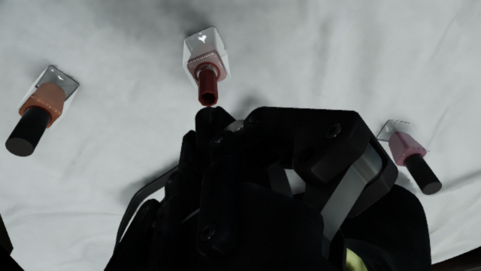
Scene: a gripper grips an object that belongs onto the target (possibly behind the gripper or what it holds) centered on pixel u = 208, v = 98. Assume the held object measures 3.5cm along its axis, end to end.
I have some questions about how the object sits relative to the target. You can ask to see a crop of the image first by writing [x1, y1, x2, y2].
[150, 60, 250, 160]
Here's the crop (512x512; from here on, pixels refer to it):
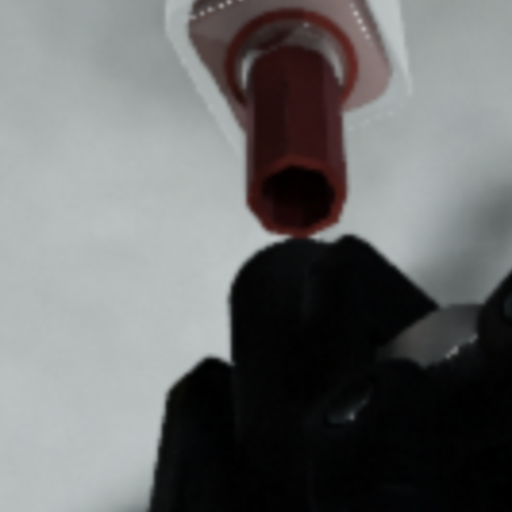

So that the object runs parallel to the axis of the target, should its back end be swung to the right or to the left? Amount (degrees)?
2 degrees left

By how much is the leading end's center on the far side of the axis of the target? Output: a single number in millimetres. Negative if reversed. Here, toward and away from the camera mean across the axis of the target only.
2.7

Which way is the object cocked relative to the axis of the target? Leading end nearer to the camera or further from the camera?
Further

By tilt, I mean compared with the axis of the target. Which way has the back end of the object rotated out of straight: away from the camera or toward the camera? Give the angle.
Toward the camera, 8°

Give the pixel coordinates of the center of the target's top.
[297, 197]

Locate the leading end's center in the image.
[300, 300]

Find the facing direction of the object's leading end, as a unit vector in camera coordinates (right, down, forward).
[-0.14, -0.52, 0.84]

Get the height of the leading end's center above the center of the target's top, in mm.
17.6

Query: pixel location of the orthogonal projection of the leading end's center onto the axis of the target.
[301, 282]

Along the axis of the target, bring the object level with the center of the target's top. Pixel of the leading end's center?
[296, 215]
